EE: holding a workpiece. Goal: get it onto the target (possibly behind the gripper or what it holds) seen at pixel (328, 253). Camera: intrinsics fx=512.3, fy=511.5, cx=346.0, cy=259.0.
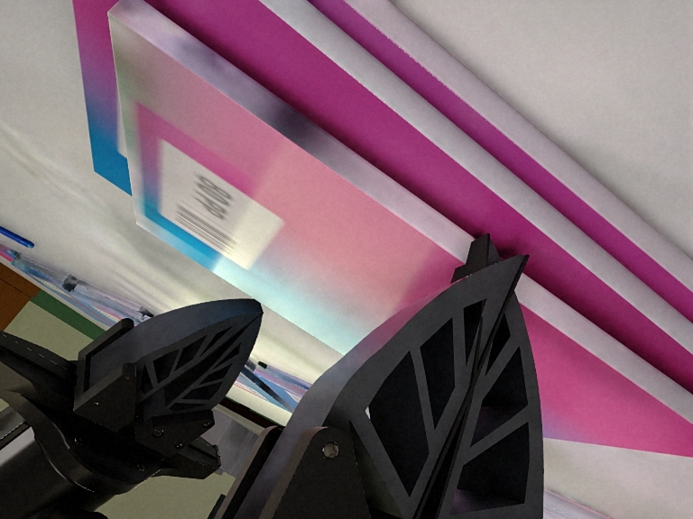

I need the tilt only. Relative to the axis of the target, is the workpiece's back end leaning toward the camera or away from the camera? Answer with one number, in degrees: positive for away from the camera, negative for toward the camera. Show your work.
If it were straight, the workpiece would be seen about 70° from end-on
It's seen about 71° from end-on
Its back end leans 71 - 70 = 1° away from the camera, so its leading end points toward the camera
Final answer: 1
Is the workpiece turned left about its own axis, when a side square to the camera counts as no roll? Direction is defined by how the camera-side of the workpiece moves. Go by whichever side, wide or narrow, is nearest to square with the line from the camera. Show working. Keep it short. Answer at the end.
Across its leading end, its midline runs from (140, 144) to (558, 422)
Square to the camera, that would run from (149, 175) to (599, 422)
So it's rolled about 14° right
Final answer: no
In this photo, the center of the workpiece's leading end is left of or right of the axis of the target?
right
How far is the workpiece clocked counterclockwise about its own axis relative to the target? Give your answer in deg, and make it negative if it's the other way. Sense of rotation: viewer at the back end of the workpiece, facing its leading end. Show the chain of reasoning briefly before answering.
Across its leading end, its midline runs from (140, 144) to (558, 422)
Matched to the target, that would run from (140, 136) to (547, 421)
So it's rolled about 4° counterclockwise
Final answer: 4
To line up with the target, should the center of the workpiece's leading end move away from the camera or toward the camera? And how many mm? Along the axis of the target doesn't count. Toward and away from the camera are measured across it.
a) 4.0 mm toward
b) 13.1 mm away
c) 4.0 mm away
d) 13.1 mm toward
d
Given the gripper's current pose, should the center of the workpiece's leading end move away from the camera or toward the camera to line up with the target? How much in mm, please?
toward, 13.1 mm
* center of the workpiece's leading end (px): (366, 294)
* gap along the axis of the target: 1.7 mm
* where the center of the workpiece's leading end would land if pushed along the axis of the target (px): (368, 291)
